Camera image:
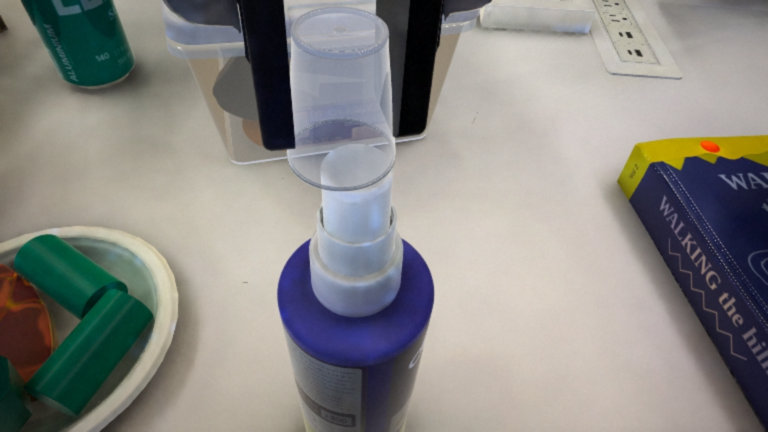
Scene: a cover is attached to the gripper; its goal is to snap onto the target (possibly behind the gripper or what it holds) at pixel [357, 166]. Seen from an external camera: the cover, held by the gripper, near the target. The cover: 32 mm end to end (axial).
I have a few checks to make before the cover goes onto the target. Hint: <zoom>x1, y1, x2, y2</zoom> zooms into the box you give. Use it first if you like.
<zoom>210, 0, 480, 270</zoom>
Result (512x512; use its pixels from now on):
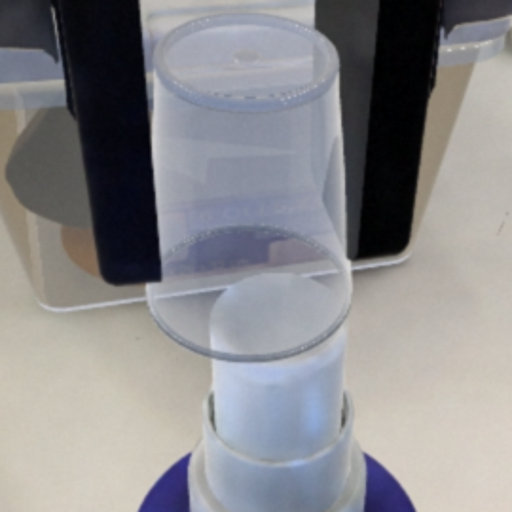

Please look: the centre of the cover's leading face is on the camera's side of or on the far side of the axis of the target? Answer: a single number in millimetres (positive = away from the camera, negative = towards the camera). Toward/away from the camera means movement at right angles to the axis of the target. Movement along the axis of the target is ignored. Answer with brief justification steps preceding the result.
Lower end at (249, 291), target at (279, 315)
Gap along the axis ≈ 2.0 mm
Pushed straight on, it lands at (250, 303)
Its miss has a component of 11.8 px away from the camera
Scale that way ≈ 5.36 px/mm
Offset = 11.8 / 5.36 = 2.2 mm
Final answer: 2.2

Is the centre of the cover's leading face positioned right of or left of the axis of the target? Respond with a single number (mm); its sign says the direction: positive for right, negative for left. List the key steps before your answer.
Lower end at (249, 291), target at (279, 315)
Gap along the axis ≈ 2.0 mm
Pushed straight on, it lands at (250, 303)
Its miss has a component of 29.0 px left
Scale that way ≈ 7.89 px/mm
Offset = 29.0 / 7.89 = 3.7 mm
Final answer: -3.7

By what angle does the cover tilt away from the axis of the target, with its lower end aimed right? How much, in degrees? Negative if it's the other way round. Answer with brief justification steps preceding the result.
Lower end at (249, 291)
30 mm back along its center line: (247, 68)
If it were straight, that would be at (244, 69)
The difference has a component of 2.8 px right
At about 9.86 px/mm, that's 2.8 / 9.86 = 0.3 mm
Its rear end leans asin(0.3 / 30) = 1° that way, so its lower end points left
Final answer: -1

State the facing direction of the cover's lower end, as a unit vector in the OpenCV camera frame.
[-0.06, 0.66, 0.75]
